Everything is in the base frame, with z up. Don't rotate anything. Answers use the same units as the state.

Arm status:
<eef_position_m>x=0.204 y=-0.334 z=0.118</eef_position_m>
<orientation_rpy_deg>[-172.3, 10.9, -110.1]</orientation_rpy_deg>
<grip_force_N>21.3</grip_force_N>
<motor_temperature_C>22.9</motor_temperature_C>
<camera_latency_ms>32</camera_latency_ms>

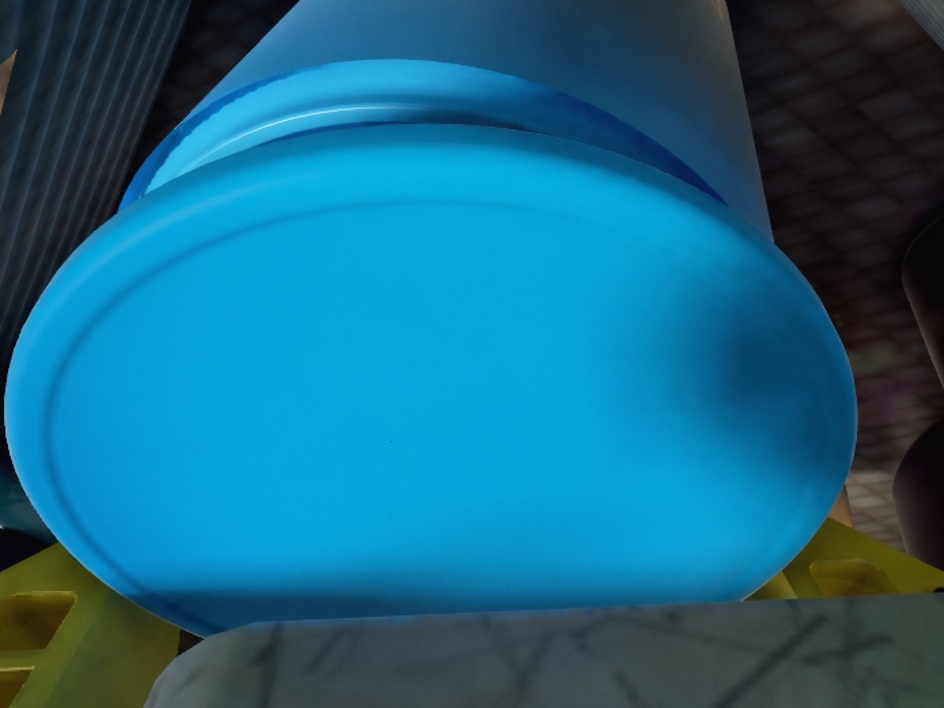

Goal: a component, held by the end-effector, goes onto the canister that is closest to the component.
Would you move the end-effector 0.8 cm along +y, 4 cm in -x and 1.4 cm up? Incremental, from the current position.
x=-0.040 y=0.008 z=0.014

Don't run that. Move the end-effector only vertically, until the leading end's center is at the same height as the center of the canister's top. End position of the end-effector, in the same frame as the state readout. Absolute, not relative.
x=0.204 y=-0.334 z=0.106
